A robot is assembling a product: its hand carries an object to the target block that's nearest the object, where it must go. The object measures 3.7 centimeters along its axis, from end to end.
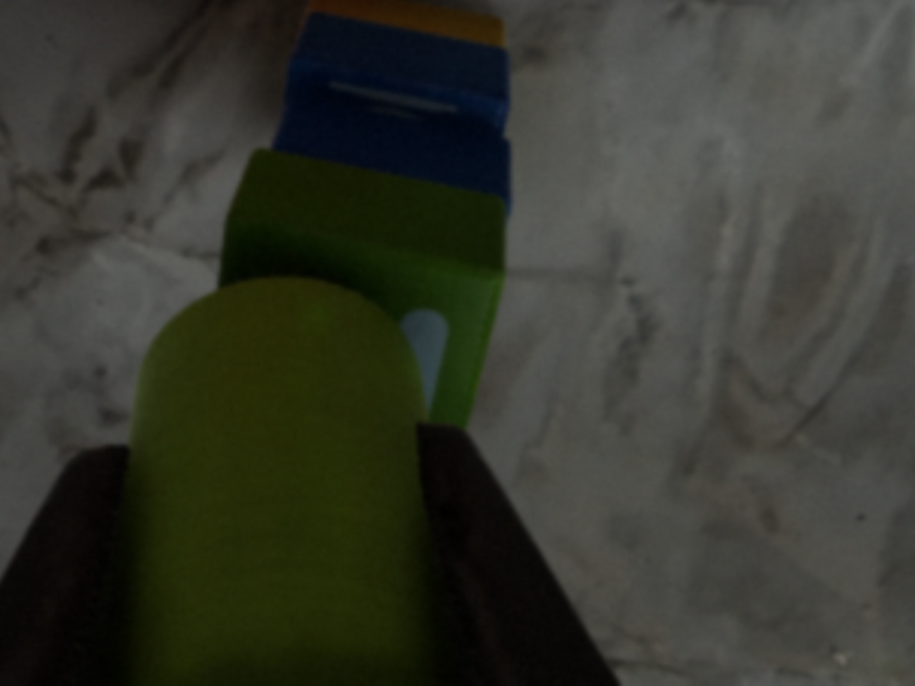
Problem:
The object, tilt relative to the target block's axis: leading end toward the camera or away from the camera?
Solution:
Away
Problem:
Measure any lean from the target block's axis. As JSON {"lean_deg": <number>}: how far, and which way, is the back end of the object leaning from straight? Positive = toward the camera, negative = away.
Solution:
{"lean_deg": 3}
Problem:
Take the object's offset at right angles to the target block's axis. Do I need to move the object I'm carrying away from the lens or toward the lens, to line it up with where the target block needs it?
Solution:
I need to move it toward the lens.
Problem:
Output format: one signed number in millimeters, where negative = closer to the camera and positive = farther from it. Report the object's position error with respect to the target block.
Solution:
1
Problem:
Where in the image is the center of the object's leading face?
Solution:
(279, 386)
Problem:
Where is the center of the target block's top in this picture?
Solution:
(344, 356)
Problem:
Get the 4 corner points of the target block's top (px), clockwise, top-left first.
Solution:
(223, 216), (506, 272), (456, 484), (201, 429)
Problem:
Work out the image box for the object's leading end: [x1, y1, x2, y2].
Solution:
[136, 270, 419, 492]
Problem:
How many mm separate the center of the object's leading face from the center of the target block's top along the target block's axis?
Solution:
5 mm
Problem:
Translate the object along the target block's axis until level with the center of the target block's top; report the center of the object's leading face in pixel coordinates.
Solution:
(289, 350)
